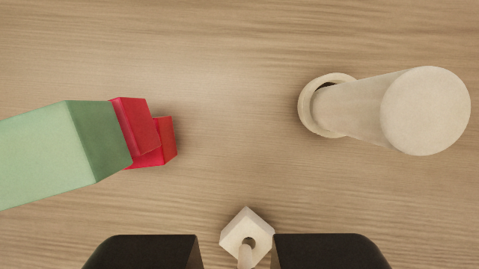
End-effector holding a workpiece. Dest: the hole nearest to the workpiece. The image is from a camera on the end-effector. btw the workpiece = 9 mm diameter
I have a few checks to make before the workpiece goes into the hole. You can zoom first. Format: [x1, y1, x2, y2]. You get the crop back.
[200, 169, 300, 269]
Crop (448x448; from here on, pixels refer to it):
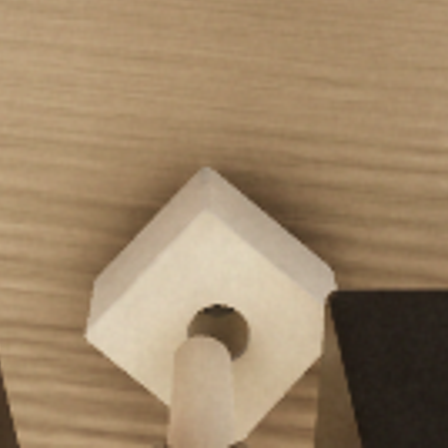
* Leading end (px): (202, 362)
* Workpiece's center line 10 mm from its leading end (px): (201, 403)
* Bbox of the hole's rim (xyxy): [188, 306, 249, 363]
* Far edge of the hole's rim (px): (219, 364)
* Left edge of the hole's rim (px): (188, 335)
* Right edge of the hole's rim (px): (250, 335)
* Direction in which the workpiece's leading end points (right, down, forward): [0.03, -0.12, 0.99]
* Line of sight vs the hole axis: 32°
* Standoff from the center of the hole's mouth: 2 mm
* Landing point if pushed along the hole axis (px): (202, 355)
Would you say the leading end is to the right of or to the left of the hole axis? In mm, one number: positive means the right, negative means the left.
-3
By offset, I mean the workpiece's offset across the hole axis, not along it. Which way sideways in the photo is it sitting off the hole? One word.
left
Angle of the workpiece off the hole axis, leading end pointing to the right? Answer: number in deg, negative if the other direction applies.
1
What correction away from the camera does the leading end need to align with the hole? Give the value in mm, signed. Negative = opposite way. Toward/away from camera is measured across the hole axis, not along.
-3
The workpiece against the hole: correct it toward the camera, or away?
toward the camera
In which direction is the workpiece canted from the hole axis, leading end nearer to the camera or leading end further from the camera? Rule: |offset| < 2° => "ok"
ok
